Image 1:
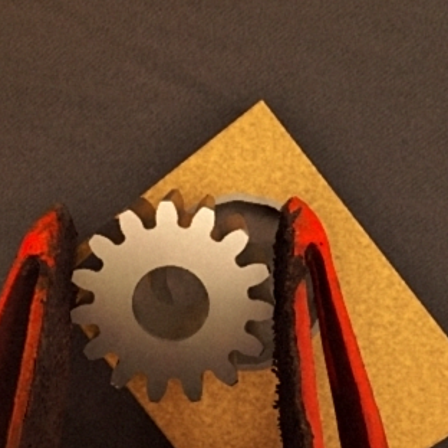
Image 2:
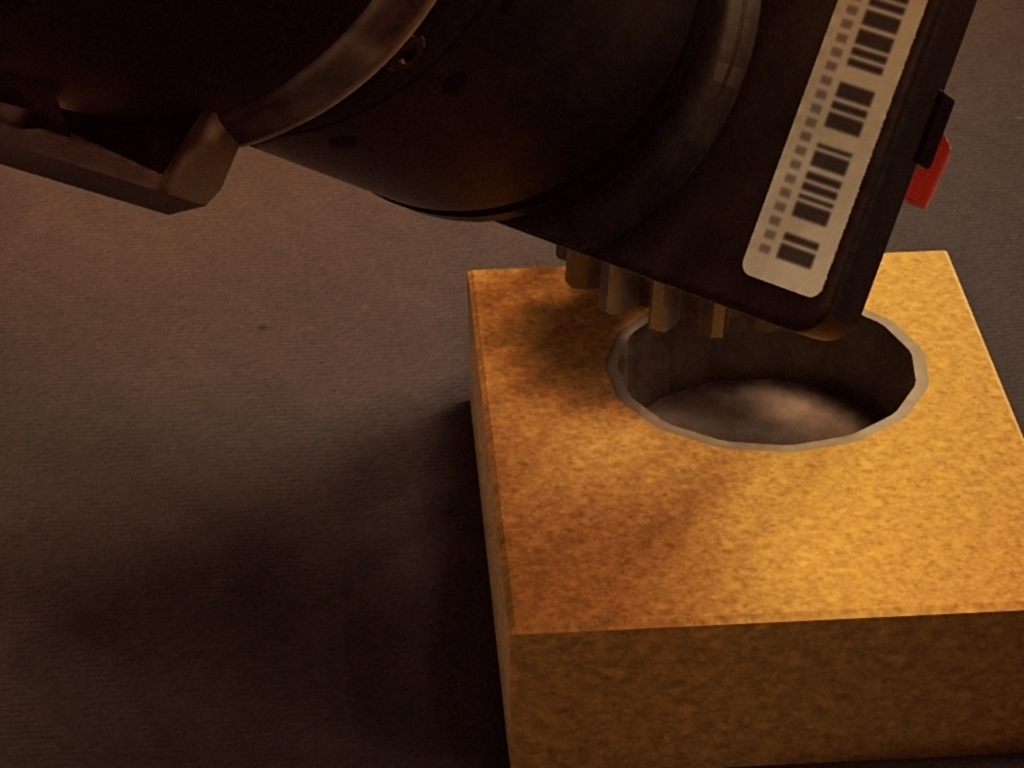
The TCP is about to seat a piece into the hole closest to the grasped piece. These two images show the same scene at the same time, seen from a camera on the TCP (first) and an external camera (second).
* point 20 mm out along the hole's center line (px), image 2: [771, 246]
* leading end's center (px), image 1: [178, 275]
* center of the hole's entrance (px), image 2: [766, 366]
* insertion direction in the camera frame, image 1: [0.12, -0.10, 0.99]
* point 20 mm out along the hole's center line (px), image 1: [236, 305]
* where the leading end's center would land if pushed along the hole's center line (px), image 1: [184, 266]
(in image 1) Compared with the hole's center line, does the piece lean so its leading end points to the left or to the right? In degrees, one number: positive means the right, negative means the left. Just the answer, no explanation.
-4
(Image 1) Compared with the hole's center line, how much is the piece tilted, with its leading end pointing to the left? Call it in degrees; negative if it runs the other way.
4
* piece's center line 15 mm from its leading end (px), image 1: [174, 291]
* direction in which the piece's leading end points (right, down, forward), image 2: [-0.05, 0.84, 0.54]
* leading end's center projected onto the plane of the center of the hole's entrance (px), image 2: [697, 327]
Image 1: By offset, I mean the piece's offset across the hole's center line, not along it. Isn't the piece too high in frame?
Yes
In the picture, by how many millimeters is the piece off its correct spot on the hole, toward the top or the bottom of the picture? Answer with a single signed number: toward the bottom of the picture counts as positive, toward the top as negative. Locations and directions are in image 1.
-4 mm
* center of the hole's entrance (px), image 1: [239, 283]
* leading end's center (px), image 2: [698, 263]
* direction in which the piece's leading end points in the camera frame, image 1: [0.06, -0.09, 0.99]
